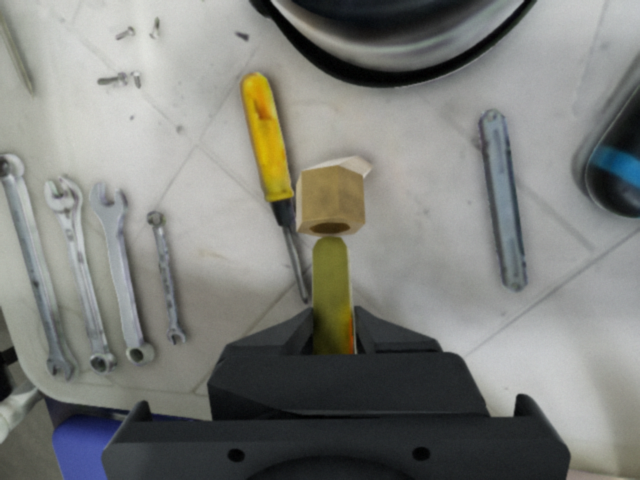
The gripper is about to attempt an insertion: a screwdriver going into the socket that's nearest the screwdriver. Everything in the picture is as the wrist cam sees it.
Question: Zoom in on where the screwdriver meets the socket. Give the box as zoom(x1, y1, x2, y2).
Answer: zoom(230, 150, 450, 370)
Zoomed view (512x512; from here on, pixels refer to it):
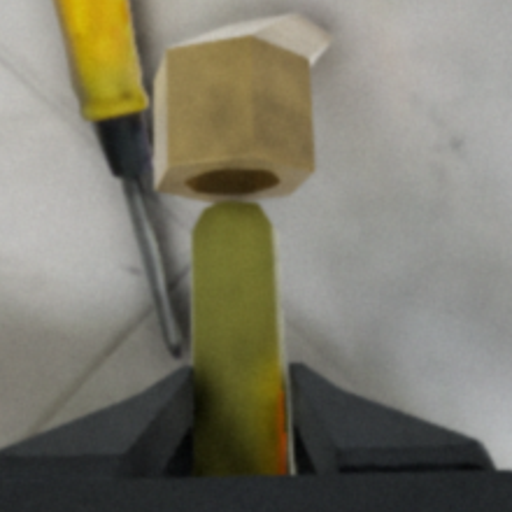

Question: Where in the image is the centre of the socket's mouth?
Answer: (232, 182)

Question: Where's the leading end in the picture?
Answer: (233, 207)

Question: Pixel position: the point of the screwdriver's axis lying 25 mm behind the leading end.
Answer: (236, 316)

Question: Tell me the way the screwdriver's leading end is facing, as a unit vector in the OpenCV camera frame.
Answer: [-0.02, -0.94, 0.33]

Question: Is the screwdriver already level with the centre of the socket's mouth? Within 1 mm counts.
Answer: No

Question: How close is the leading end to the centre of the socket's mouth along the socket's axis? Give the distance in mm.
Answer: 5.1 mm

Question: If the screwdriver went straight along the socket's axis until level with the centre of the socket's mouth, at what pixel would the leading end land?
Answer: (232, 185)

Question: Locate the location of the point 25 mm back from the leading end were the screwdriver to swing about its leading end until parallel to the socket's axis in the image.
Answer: (236, 318)

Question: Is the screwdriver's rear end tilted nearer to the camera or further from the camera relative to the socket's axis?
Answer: Nearer

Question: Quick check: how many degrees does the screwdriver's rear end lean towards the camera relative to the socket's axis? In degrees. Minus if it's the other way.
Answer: 5
